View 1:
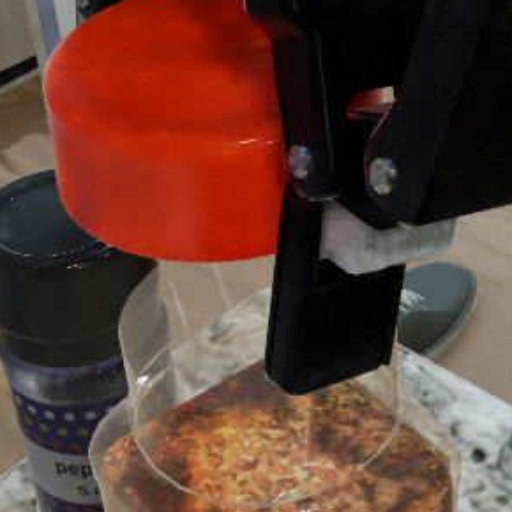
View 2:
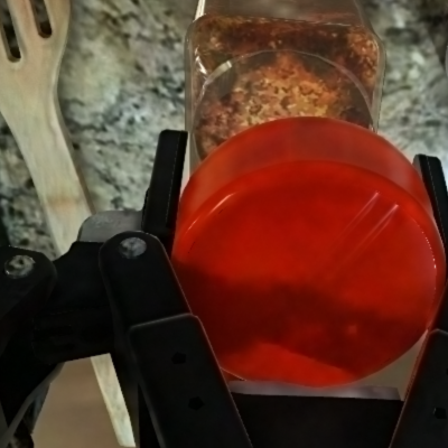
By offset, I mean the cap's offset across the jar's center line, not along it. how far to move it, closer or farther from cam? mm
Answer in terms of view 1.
closer, 3.3 mm
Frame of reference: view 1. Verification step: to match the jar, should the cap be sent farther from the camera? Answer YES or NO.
NO
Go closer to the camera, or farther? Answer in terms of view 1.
Closer.
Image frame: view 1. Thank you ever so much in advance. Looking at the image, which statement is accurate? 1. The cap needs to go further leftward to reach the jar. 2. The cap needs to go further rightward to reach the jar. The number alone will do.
2
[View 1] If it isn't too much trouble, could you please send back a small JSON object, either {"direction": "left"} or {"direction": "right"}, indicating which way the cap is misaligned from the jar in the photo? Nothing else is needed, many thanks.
{"direction": "left"}
